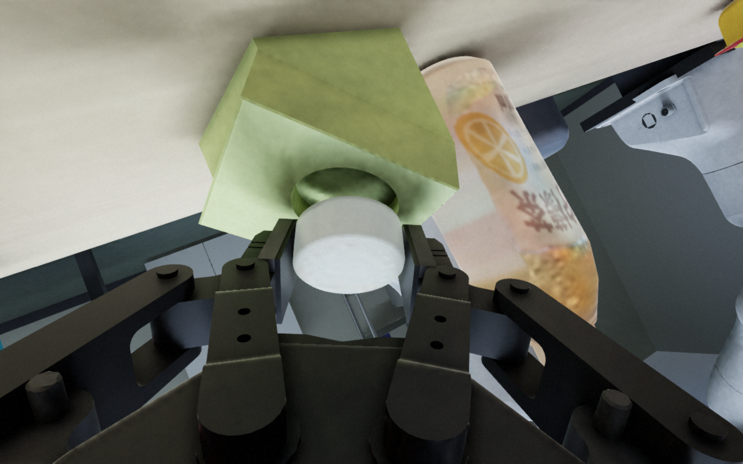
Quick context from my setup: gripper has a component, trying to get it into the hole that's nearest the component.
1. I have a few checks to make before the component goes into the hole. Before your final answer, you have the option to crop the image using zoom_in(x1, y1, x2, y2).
zoom_in(230, 60, 470, 300)
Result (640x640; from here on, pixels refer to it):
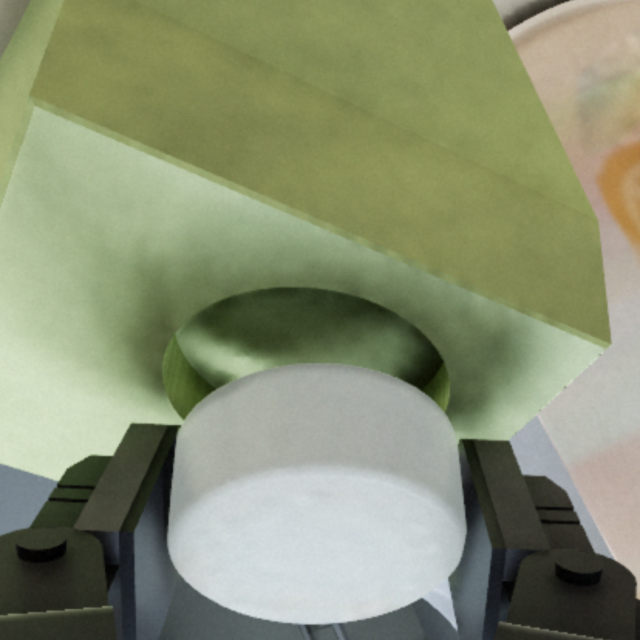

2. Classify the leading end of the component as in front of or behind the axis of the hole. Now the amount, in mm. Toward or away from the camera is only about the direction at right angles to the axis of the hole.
3 mm behind

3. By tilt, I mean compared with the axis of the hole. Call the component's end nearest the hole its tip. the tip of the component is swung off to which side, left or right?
left
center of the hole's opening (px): [306, 389]
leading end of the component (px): [316, 453]
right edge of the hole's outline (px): [448, 403]
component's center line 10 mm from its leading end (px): [317, 513]
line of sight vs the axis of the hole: 51 degrees
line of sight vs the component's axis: 53 degrees
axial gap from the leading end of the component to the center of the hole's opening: 8 mm
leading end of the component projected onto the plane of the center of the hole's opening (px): [321, 406]
